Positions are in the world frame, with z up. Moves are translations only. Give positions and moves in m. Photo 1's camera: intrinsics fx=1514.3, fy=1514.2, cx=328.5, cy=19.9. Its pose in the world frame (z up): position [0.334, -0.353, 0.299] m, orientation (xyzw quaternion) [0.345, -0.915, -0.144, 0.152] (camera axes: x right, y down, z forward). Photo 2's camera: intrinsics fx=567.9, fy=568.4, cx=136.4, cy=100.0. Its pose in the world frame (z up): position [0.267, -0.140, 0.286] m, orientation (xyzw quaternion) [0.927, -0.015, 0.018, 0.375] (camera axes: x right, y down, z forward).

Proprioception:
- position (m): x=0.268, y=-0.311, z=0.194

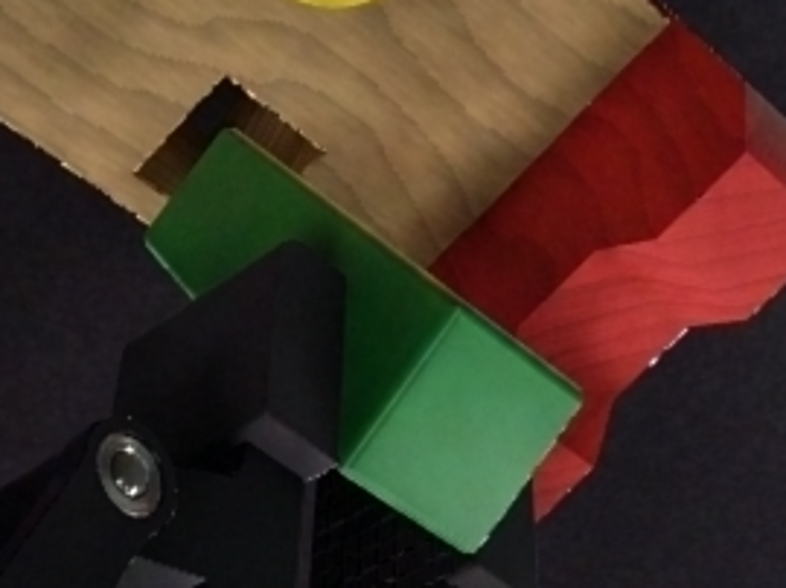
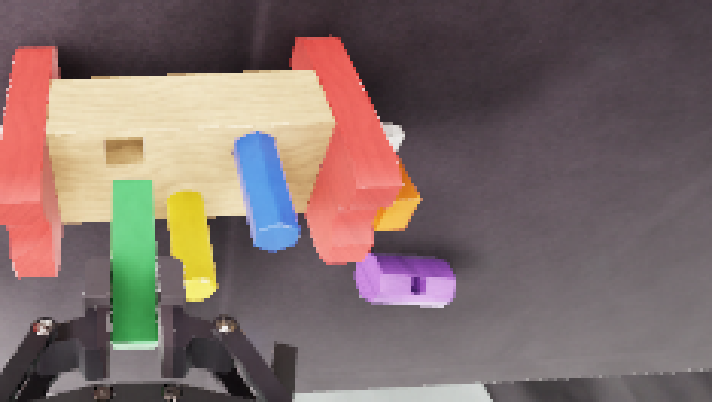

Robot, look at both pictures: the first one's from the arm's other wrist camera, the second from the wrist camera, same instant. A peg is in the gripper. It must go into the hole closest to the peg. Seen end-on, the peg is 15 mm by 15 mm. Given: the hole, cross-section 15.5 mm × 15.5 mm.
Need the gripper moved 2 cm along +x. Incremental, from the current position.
x=0.020, y=0.000, z=0.000
